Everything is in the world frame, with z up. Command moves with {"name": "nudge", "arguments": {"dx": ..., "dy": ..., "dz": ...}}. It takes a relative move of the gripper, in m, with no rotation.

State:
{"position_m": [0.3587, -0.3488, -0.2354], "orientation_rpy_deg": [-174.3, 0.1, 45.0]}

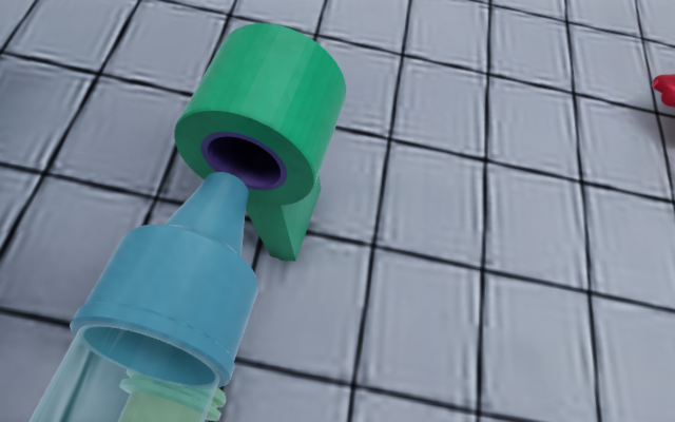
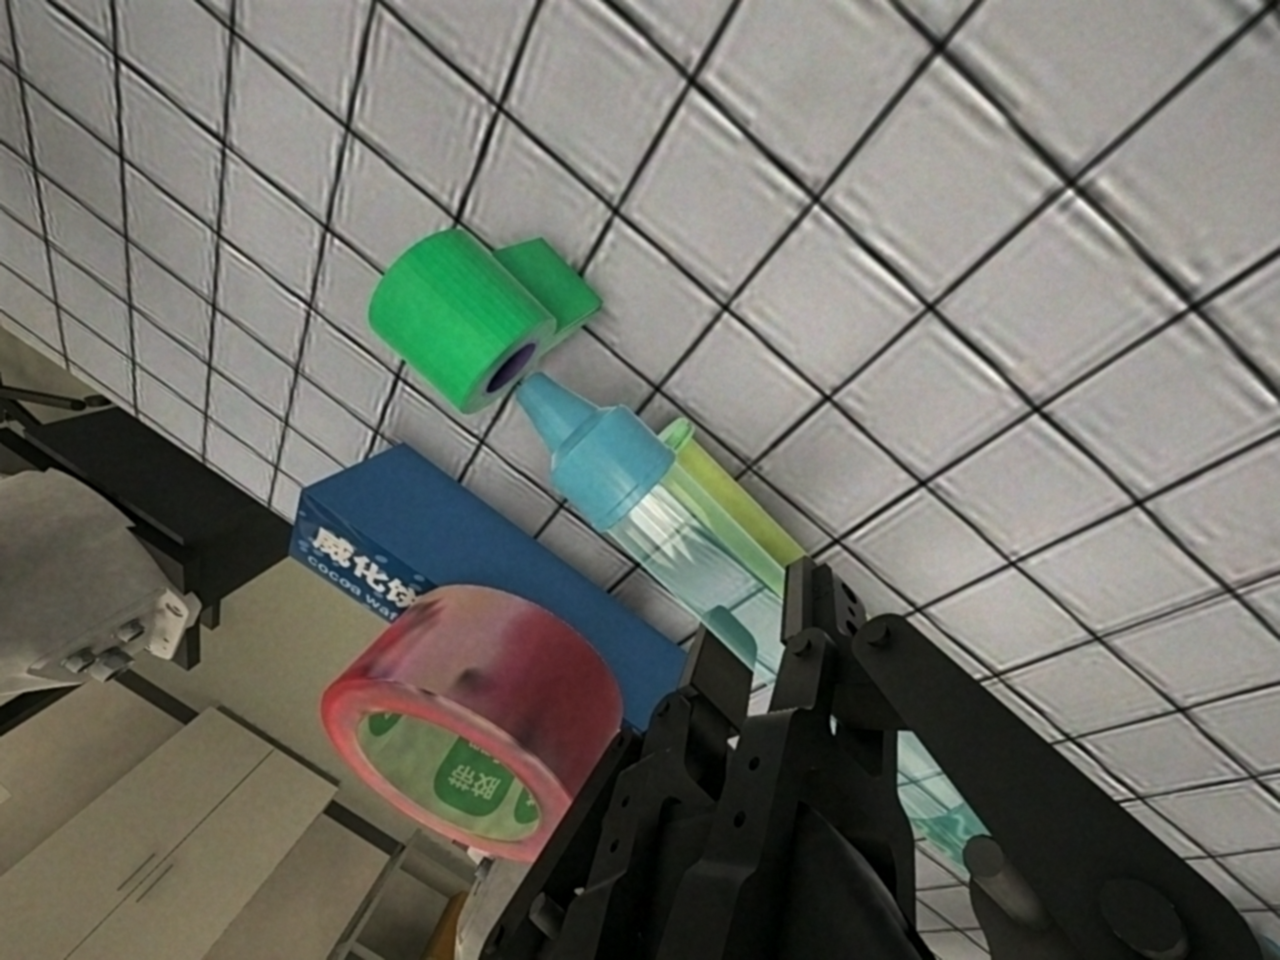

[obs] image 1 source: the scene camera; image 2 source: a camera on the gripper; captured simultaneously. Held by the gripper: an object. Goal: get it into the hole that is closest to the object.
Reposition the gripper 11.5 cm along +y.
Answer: {"name": "nudge", "arguments": {"dx": 0.0000, "dy": 0.1150, "dz": 0.0000}}
